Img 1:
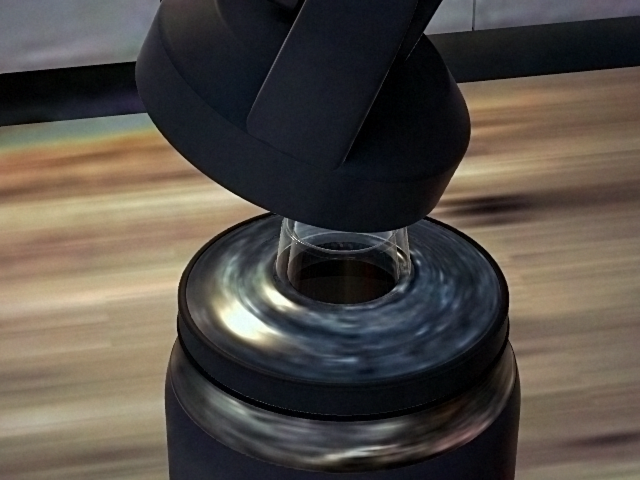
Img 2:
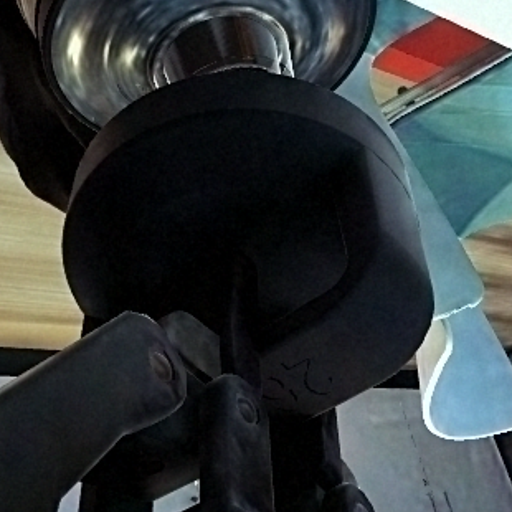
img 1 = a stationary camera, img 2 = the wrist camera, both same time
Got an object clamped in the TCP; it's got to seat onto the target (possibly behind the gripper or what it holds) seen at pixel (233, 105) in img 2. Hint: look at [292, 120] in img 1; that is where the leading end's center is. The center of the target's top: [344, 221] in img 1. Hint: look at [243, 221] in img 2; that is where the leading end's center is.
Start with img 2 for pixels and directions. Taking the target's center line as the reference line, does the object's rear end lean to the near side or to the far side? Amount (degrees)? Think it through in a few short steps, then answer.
If it were straight, the object would be seen about 59° from end-on
It's seen about 38° from end-on
Its rear end leans 59 - 38 = 21° to the near side, so its leading end points to the far side
Final answer: near side, 21 degrees
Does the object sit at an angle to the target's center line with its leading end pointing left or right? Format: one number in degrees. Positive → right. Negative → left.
9
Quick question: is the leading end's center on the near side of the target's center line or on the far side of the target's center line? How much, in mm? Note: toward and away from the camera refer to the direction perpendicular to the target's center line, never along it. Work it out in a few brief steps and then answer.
Img 2: leading end at [243, 221], target at [233, 105]
Img 1: leading end at [292, 120], target at [344, 221]
Let g be the gap along the axis, d the offset away from img 2's camera, and s the offset to the right in img 2
s ≈ -4.9 mm
In img 2 it looks 25.1 mm out along the axis: 0.78 g + 0.63 d + 0.01 s = 25.1
In img 1 it looks -11.9 mm across the axis (right is positive): -0.83 d - 0.55 s = -11.9
Solving: g = 18.0 mm, d = 17.6 mm
Final answer: far side, 17.6 mm
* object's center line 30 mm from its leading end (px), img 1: [345, 13]
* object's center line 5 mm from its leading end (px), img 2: [243, 235]
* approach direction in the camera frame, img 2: [-0.26, -0.83, 0.50]
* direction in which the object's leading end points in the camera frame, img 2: [-0.05, -0.62, 0.78]
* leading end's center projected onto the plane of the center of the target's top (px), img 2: [225, 157]
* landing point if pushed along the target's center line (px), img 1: [293, 189]
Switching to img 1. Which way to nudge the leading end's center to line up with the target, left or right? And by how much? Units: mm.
right, 11.6 mm
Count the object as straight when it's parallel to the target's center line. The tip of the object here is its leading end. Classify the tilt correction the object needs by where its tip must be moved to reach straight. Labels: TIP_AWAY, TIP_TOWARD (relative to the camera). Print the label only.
TIP_TOWARD
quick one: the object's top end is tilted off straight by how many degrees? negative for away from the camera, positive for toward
+5°
